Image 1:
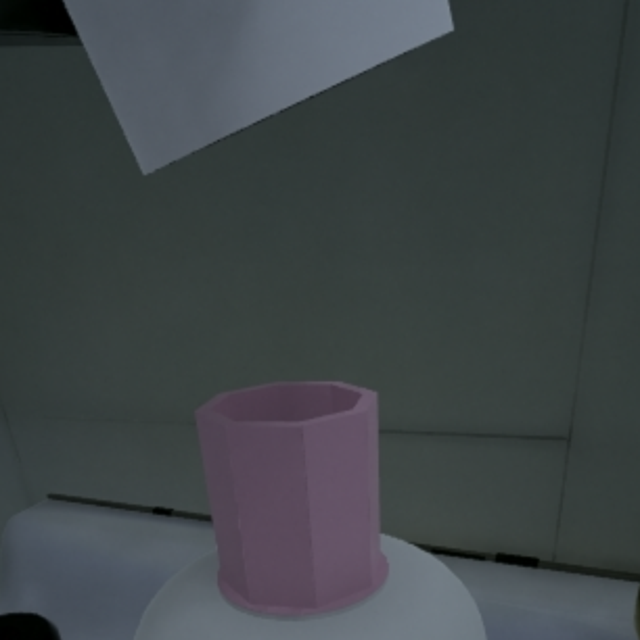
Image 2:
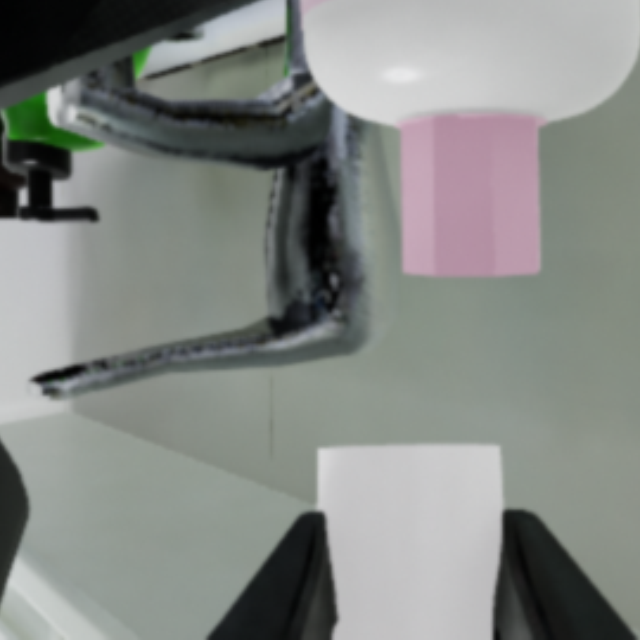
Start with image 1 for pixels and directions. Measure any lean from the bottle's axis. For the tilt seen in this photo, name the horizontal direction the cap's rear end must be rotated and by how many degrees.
Right, 17°
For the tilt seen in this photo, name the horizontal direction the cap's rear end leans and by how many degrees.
Left, 17°
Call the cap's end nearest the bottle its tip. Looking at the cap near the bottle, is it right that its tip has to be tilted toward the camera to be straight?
Yes
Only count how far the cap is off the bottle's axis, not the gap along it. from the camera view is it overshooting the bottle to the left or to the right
to the right
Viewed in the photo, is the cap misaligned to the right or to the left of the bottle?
Right
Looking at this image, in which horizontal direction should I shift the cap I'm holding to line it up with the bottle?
To the left.
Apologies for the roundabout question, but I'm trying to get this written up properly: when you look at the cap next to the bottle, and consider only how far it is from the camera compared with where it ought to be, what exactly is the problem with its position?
It's too close to the camera
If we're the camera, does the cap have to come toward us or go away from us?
away from us
